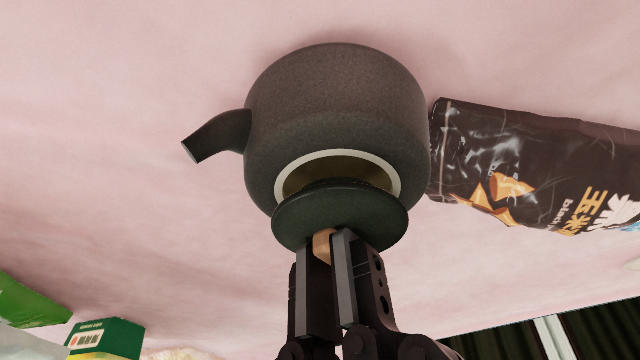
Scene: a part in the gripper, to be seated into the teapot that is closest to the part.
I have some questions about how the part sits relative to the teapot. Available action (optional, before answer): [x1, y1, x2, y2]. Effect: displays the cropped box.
[240, 100, 440, 300]
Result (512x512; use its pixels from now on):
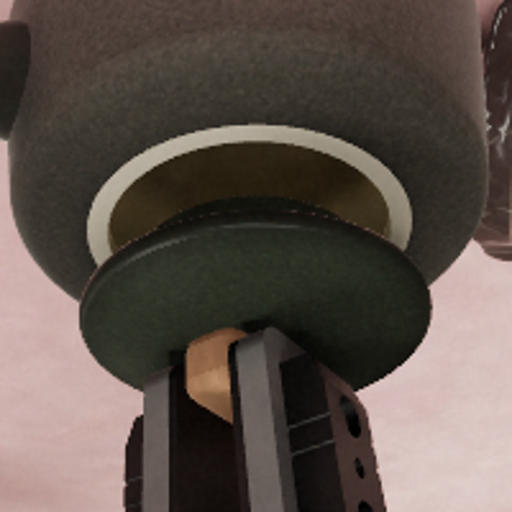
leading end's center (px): [251, 269]
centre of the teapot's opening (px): [248, 240]
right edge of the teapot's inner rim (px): [391, 233]
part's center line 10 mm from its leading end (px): [253, 316]
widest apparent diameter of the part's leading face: 233 px
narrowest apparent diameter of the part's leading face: 136 px
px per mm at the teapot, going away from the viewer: 3.4
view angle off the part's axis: 54 degrees
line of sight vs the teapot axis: 52 degrees
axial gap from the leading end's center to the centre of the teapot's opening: 4 mm
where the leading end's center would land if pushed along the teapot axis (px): [250, 253]
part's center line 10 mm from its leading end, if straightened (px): [253, 316]
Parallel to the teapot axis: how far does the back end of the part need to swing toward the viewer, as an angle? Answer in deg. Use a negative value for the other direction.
0
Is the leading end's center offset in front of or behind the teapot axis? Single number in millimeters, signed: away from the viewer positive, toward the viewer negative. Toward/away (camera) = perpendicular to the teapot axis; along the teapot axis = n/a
4
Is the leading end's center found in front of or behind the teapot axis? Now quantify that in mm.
4 mm behind
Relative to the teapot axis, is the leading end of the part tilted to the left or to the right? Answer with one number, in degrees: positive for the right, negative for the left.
0
